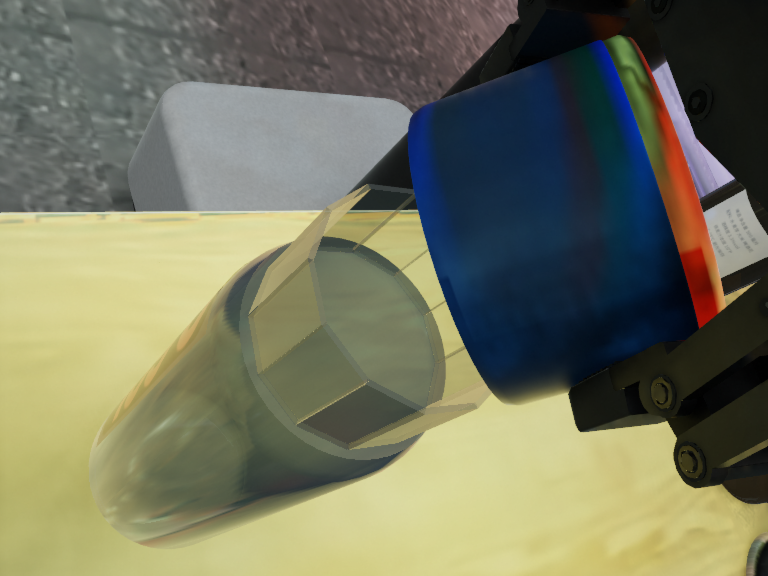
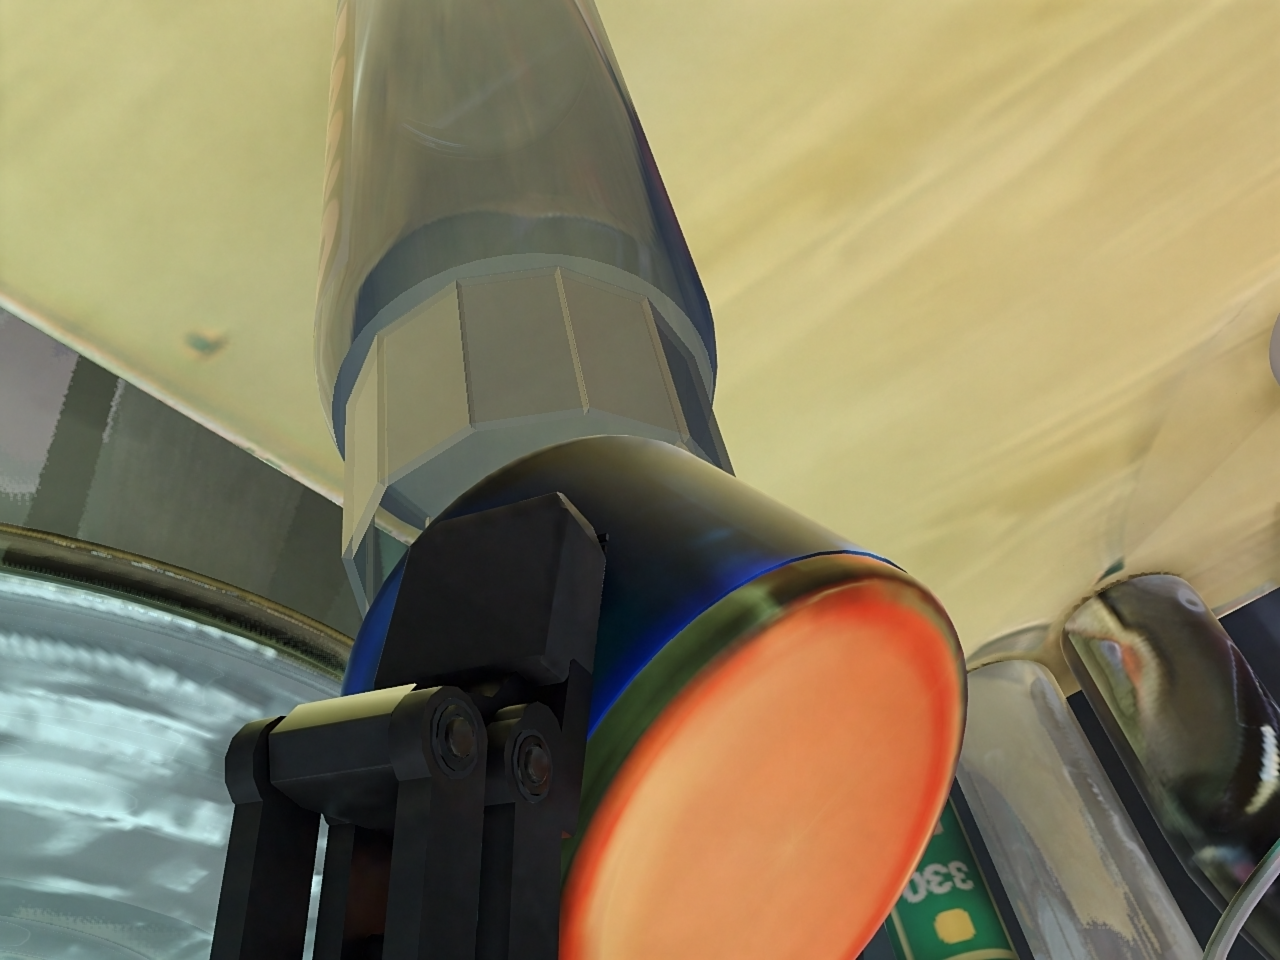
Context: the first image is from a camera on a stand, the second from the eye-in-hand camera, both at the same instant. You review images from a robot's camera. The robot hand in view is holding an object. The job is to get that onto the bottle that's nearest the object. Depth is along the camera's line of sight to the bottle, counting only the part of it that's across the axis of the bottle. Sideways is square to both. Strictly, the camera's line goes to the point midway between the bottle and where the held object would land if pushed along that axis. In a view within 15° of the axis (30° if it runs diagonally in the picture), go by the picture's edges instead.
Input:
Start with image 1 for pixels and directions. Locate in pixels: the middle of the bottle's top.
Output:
(421, 292)
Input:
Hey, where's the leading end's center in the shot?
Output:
(469, 256)
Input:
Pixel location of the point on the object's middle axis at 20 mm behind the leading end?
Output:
(565, 225)
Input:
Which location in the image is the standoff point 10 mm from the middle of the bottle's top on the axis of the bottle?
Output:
(448, 273)
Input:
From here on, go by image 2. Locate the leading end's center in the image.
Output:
(564, 664)
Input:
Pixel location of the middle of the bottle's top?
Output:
(551, 561)
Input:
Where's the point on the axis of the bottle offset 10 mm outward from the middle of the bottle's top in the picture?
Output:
(559, 616)
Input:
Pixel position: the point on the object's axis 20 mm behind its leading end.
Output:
(662, 742)
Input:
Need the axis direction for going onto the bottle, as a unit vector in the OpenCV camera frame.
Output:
[-0.17, -0.69, 0.71]
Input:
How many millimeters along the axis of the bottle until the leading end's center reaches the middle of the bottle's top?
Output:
18 mm
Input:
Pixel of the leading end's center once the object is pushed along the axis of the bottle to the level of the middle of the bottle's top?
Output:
(548, 562)
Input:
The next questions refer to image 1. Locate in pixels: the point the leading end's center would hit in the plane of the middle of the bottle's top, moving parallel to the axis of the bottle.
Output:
(420, 291)
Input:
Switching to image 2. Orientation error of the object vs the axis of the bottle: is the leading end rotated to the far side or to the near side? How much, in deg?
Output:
15° to the far side
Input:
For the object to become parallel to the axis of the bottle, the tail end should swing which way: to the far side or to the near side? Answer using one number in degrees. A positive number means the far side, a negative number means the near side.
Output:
15
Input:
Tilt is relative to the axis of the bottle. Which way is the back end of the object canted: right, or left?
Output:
It's canted right.
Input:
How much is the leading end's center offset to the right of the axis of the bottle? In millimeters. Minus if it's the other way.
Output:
0
